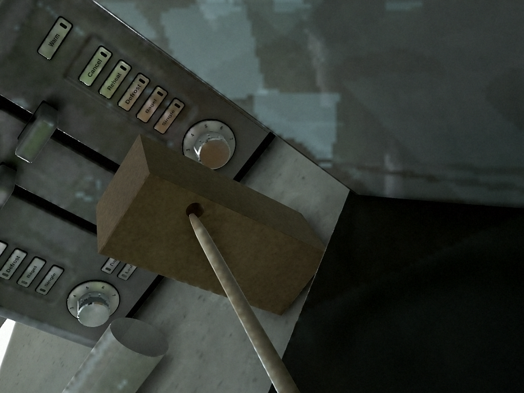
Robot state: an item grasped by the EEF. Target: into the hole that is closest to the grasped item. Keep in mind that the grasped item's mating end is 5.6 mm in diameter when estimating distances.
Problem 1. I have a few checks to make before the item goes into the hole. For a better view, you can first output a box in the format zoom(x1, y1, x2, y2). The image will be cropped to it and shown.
zoom(140, 160, 240, 260)
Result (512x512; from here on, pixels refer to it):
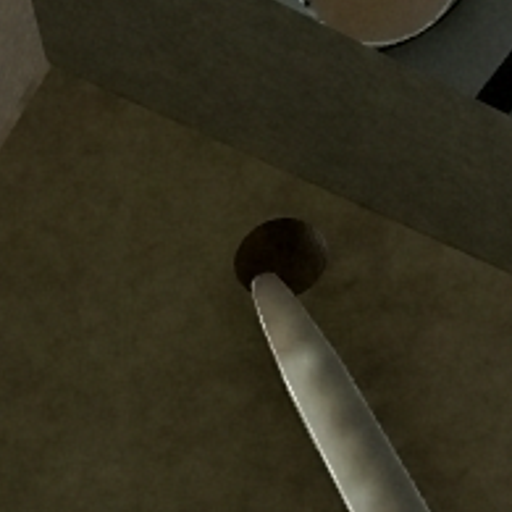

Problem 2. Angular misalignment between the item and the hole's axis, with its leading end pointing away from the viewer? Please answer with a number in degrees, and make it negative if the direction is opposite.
-6

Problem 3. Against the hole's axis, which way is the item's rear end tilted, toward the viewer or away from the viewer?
away

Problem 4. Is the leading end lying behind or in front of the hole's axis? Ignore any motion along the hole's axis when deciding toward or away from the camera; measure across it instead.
behind

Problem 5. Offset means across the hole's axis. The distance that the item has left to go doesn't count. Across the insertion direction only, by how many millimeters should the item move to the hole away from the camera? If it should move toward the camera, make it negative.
-1 mm

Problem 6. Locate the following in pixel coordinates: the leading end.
(262, 280)

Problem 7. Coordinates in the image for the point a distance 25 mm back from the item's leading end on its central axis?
(354, 448)

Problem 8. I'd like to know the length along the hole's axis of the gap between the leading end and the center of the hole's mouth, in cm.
0.1 cm

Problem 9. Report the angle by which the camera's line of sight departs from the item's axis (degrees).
39°

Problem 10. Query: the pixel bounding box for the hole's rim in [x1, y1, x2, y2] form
[234, 217, 328, 299]

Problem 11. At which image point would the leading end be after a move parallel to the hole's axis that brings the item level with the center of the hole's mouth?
(260, 273)

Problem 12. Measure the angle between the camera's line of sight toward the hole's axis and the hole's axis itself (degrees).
33°

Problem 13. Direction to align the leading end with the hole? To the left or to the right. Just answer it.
right

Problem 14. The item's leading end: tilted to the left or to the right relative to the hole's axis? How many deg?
left, 6°

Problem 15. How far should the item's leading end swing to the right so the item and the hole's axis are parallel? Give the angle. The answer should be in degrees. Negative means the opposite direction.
6
